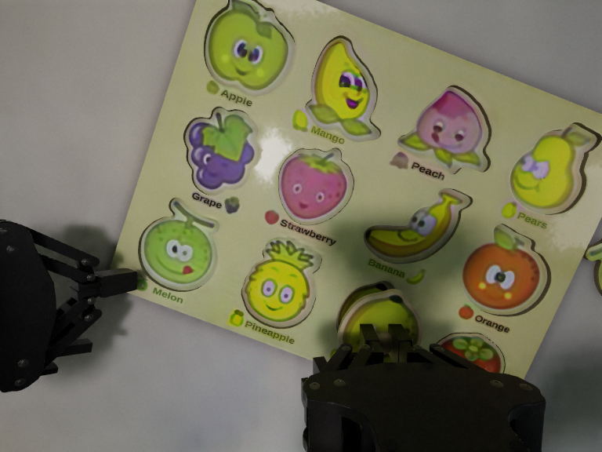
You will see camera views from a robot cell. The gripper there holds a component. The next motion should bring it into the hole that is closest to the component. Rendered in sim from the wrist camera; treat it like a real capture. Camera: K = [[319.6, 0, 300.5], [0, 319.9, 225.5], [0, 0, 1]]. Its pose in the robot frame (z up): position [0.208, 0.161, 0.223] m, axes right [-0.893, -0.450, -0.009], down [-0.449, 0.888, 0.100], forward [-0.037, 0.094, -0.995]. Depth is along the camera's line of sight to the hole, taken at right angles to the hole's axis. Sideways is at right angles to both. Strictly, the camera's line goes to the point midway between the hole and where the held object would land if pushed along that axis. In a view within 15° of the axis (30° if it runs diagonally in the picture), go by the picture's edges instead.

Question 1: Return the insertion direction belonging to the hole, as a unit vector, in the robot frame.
[0.00, 0.00, -1.00]
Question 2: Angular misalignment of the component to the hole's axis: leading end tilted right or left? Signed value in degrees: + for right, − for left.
3
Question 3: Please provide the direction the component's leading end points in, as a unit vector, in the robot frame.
[0.02, -0.08, -1.00]
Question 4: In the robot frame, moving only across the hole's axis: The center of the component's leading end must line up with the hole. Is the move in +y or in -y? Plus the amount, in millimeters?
3.4 mm +y
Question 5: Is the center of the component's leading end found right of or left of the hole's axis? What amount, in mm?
0.1 mm left
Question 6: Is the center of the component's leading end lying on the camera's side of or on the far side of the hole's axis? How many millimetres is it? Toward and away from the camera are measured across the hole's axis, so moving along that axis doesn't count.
6.2 mm to the camera's side
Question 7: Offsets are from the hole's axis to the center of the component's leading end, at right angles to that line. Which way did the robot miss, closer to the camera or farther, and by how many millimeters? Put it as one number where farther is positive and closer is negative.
-6.2 mm
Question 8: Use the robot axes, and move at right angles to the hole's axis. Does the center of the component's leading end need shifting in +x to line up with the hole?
no
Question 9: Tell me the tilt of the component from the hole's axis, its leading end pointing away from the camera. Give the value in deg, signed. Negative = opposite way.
-4
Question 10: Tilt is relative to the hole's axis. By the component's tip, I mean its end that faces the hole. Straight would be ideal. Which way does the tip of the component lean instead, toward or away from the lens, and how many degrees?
Toward the lens, 4°
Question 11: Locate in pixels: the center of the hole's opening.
(373, 321)
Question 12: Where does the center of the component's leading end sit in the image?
(379, 332)
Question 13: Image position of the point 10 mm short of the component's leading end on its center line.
(382, 341)
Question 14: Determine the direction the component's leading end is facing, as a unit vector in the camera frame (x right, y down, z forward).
[0.02, -0.19, 0.98]
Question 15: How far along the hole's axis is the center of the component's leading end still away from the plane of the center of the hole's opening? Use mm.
30.6 mm
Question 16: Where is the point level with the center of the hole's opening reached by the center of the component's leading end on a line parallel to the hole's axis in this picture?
(368, 313)
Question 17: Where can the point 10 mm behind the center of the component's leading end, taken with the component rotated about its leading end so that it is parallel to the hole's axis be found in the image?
(383, 340)
